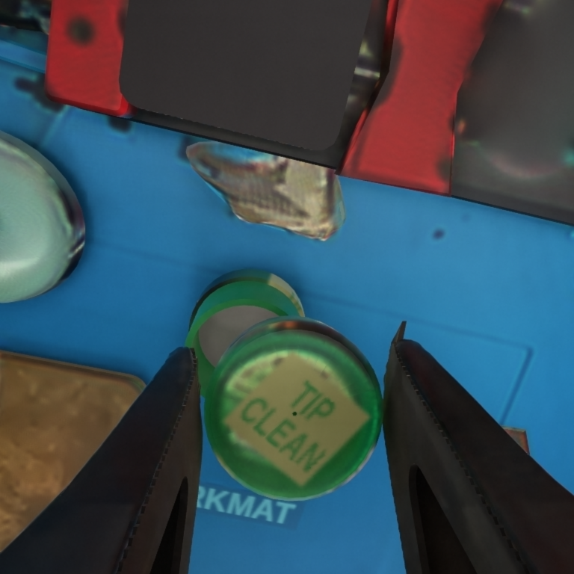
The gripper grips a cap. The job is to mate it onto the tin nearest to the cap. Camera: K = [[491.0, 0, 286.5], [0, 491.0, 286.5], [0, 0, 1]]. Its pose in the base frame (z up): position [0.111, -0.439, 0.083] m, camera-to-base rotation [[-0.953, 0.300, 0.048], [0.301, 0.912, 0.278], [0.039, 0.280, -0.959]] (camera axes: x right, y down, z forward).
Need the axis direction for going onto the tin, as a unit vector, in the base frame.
[0.00, 0.00, -1.00]
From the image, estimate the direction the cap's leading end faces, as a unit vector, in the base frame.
[0.08, 0.27, -0.96]
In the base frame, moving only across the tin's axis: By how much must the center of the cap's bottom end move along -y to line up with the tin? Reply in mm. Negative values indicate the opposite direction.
6
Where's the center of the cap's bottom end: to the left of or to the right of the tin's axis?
Right
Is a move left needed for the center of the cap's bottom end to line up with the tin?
Yes
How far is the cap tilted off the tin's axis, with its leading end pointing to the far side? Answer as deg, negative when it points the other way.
16.6
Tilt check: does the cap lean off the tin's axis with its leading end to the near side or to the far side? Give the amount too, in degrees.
16.6° to the far side
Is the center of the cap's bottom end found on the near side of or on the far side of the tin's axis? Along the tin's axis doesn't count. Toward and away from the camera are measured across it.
Far side
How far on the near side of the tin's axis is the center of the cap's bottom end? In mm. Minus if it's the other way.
-3
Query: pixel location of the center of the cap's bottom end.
[290, 391]
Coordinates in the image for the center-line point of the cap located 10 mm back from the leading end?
[292, 403]
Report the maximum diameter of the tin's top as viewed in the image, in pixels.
125
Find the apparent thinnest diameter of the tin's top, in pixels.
114
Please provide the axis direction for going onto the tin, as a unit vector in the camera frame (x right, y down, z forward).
[-0.04, -0.28, 0.96]
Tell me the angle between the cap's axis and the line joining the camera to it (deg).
11.9
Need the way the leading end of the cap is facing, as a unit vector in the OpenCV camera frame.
[-0.03, 0.01, 1.00]
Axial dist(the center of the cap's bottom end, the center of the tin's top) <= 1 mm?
No
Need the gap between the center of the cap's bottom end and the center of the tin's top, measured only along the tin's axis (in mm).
10
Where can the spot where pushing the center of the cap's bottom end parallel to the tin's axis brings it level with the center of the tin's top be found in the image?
[288, 370]
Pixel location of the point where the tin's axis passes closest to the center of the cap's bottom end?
[243, 378]
